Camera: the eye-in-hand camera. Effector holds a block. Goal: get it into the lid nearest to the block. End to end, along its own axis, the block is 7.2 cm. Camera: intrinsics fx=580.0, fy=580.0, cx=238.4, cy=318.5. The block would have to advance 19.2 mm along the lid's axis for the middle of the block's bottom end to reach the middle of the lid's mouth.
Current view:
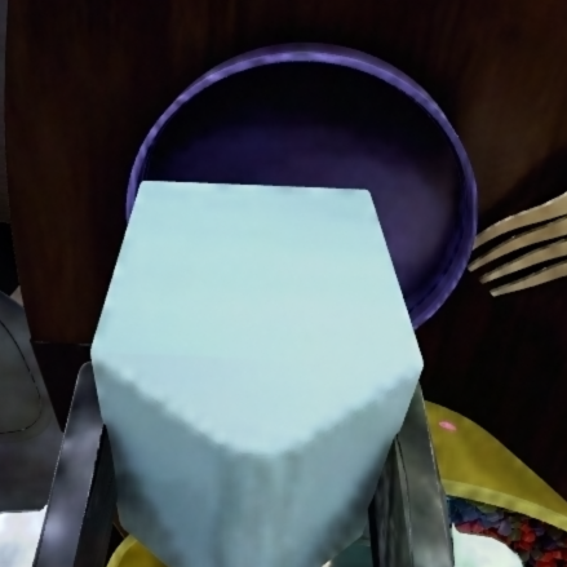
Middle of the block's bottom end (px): [249, 275]
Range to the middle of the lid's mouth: 16.1 cm
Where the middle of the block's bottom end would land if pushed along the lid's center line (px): [257, 237]
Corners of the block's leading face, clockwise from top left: [140, 176], [370, 188], [334, 354], [152, 345]
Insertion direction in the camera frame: [0.13, -0.61, 0.78]
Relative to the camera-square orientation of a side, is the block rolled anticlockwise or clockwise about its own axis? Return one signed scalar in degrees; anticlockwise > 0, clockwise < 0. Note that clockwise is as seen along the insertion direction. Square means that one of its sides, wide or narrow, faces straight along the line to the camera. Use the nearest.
-2
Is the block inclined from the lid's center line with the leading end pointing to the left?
Yes
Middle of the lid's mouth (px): [294, 238]
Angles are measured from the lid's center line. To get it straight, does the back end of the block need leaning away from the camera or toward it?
Toward the camera
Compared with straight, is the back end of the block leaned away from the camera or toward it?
Away from the camera
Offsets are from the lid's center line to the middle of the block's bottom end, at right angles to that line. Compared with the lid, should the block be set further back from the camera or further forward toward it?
Further forward
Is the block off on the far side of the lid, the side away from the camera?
Yes
